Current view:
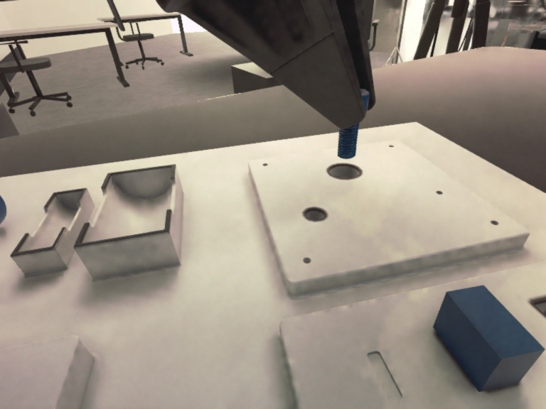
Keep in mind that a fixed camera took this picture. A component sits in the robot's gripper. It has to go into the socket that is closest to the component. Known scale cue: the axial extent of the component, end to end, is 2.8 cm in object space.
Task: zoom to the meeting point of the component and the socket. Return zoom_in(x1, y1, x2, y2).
zoom_in(260, 70, 420, 230)
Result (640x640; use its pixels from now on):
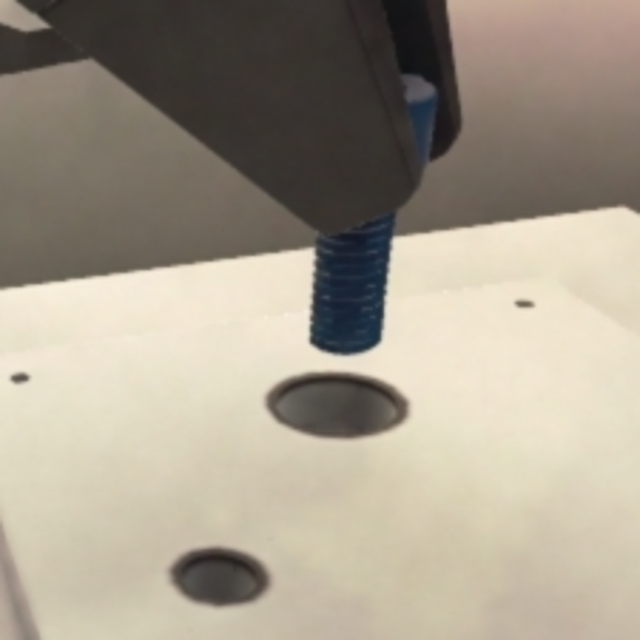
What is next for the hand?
Shift the component 13.0 mm left and 5.3 mm to the near side. Then push it straight in.
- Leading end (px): (344, 341)
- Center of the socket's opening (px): (219, 576)
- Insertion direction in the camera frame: [0.05, 0.83, 0.56]
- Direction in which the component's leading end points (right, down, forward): [0.04, 0.82, 0.58]
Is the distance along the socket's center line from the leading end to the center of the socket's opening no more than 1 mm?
No
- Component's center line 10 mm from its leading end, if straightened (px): (352, 257)
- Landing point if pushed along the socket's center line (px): (325, 558)
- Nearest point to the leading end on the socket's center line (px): (225, 358)
